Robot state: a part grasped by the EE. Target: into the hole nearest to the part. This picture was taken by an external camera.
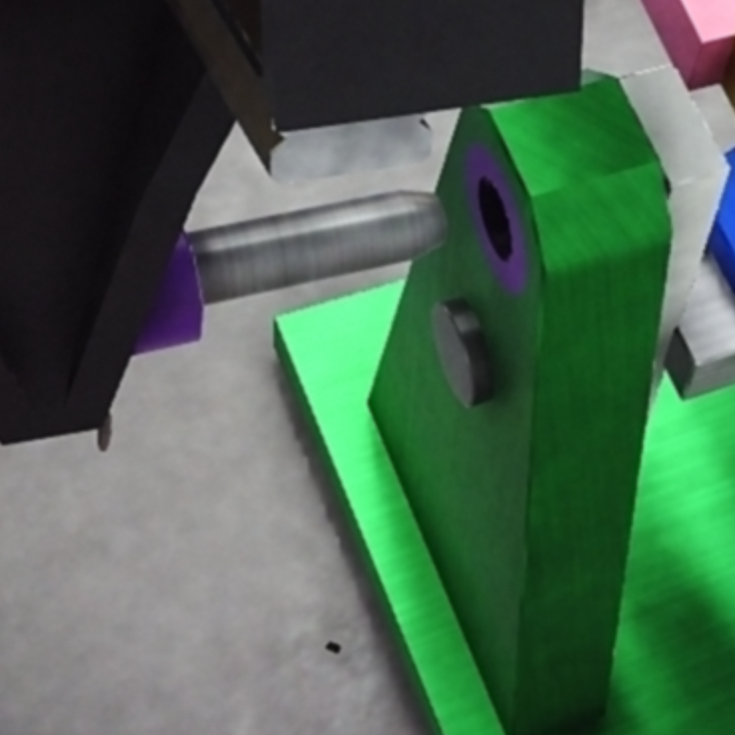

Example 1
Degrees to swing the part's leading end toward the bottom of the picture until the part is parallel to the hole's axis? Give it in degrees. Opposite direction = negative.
-5
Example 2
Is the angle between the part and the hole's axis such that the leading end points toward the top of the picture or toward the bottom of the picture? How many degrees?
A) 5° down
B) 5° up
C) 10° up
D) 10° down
A
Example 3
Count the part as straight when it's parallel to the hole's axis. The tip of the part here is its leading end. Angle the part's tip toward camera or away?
toward
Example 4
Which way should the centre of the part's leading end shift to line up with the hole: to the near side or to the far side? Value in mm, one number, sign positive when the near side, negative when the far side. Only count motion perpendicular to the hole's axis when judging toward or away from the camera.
-2.0
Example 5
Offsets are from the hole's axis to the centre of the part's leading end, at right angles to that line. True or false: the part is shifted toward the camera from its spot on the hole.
True
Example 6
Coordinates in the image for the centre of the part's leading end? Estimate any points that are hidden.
[438, 217]
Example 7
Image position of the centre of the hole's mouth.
[496, 219]
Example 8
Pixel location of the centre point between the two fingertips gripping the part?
[12, 382]
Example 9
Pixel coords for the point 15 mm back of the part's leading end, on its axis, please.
[310, 244]
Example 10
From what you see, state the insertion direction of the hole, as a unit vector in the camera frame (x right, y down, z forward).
[0.90, -0.31, 0.32]
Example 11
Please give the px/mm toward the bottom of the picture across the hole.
8.8
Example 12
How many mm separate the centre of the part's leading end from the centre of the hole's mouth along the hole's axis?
6.9 mm
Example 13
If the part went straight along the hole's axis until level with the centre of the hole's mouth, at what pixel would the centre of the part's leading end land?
[495, 200]
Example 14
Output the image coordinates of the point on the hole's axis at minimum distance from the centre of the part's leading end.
[439, 236]
